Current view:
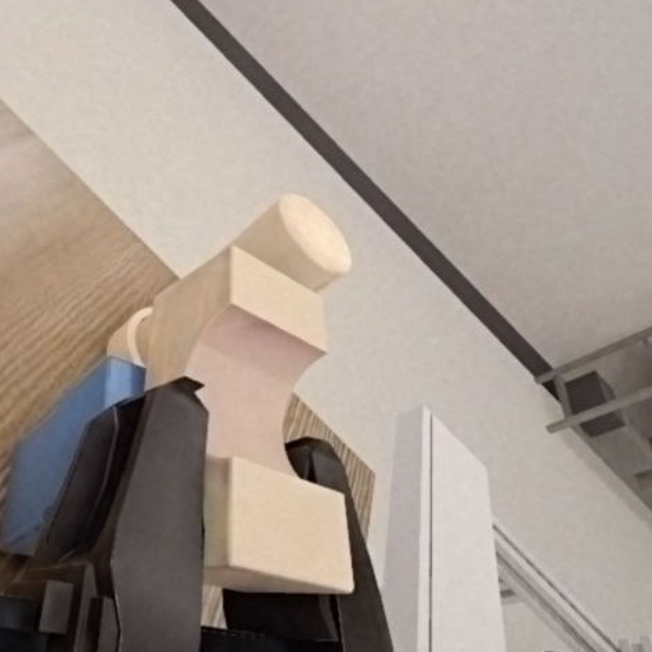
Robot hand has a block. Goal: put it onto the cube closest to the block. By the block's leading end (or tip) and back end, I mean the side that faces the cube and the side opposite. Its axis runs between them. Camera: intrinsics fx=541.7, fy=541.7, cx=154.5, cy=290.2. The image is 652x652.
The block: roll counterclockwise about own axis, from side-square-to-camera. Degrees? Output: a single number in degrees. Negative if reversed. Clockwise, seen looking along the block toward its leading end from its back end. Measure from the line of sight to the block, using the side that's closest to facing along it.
-30
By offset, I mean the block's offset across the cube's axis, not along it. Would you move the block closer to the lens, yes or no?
Yes
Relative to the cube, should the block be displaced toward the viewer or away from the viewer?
Toward the viewer
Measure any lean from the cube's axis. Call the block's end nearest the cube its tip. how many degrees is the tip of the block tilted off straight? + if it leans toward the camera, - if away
-4°
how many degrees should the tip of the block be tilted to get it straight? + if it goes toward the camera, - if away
+4°
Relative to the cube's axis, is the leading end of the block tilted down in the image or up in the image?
Up
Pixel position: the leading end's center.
(193, 432)
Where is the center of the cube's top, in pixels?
(158, 424)
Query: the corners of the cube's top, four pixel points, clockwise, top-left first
(106, 351), (203, 387), (214, 502), (100, 474)
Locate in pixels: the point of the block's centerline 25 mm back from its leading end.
(274, 402)
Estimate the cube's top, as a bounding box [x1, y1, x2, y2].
[100, 351, 214, 502]
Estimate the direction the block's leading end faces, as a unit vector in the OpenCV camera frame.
[-0.60, 0.41, 0.69]
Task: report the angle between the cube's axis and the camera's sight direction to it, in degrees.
44°
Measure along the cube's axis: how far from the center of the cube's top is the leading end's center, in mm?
6.0 mm
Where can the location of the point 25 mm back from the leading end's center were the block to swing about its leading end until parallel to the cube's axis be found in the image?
(270, 384)
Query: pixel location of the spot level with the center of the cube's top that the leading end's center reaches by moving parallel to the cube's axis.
(177, 441)
